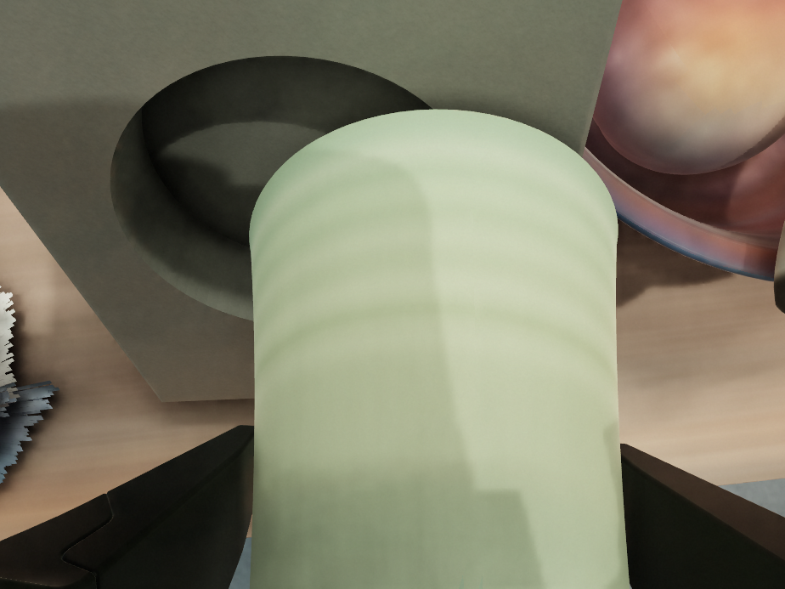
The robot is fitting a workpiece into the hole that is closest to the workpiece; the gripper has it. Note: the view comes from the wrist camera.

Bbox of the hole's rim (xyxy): [110, 57, 480, 326]
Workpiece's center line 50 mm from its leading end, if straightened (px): (450,481)
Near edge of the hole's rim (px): (277,55)
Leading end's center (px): (426,258)
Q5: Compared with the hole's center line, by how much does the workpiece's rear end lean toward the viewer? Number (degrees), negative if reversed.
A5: -0.9
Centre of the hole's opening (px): (298,224)
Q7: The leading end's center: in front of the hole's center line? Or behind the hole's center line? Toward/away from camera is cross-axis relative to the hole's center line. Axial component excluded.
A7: Behind
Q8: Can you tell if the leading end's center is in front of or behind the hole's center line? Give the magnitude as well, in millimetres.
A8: Behind, 6.0 mm
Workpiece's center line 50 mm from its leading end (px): (430,482)
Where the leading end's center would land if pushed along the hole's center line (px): (424,241)
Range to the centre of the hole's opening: 12.7 cm
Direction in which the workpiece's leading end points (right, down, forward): [0.07, -0.76, 0.65]
